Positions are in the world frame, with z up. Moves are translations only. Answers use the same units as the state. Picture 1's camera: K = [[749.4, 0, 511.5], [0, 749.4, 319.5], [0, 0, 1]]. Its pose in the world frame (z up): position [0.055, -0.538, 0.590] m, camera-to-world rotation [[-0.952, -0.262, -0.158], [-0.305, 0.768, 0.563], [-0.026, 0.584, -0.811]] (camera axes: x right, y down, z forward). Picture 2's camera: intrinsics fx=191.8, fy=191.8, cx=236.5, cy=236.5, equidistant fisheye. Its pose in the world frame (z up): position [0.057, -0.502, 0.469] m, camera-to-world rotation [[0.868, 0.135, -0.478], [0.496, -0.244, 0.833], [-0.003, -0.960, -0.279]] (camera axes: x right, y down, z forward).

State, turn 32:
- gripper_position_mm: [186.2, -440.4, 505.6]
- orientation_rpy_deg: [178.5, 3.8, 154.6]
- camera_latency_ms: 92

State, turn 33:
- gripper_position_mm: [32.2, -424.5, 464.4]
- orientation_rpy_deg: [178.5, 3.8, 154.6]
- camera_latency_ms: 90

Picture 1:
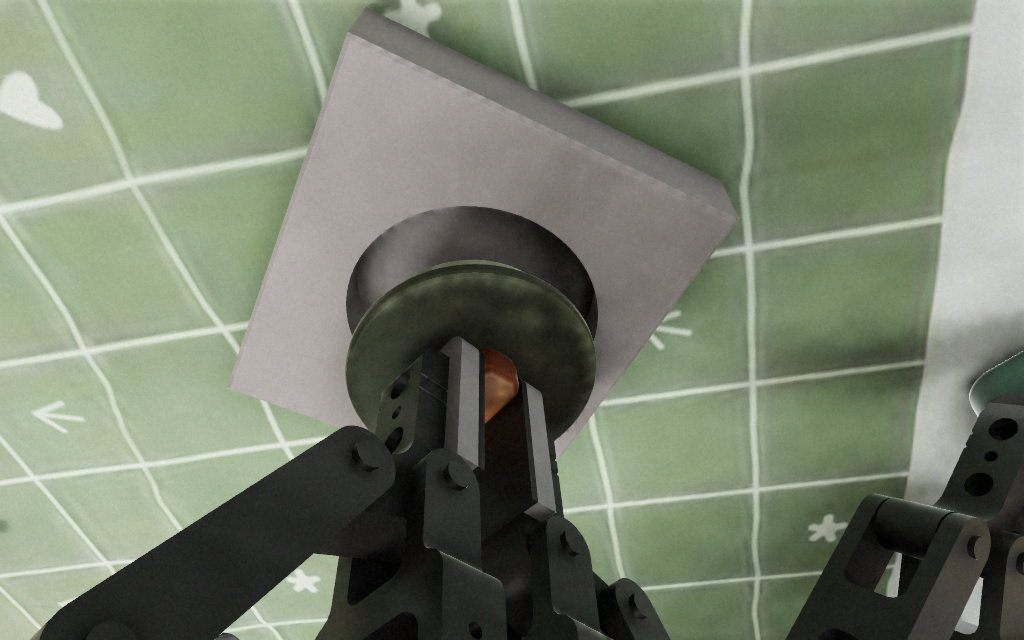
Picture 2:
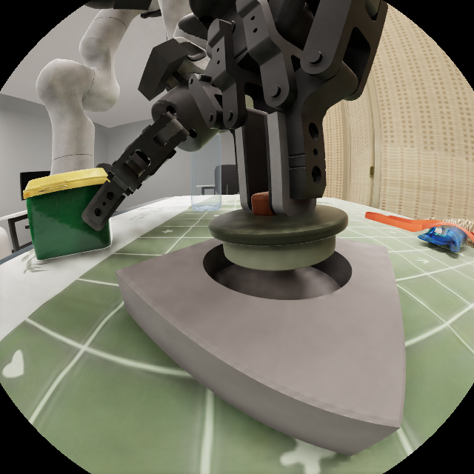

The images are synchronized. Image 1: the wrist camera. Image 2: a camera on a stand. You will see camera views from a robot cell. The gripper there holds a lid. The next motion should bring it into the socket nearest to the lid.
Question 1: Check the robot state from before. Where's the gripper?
[32.2, -424.5, 464.4]
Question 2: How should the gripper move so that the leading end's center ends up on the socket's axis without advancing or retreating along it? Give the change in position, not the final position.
[1.3, -5.1, 0.0]
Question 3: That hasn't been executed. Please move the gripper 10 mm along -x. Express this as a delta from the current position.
[-10.0, 0.0, 0.0]
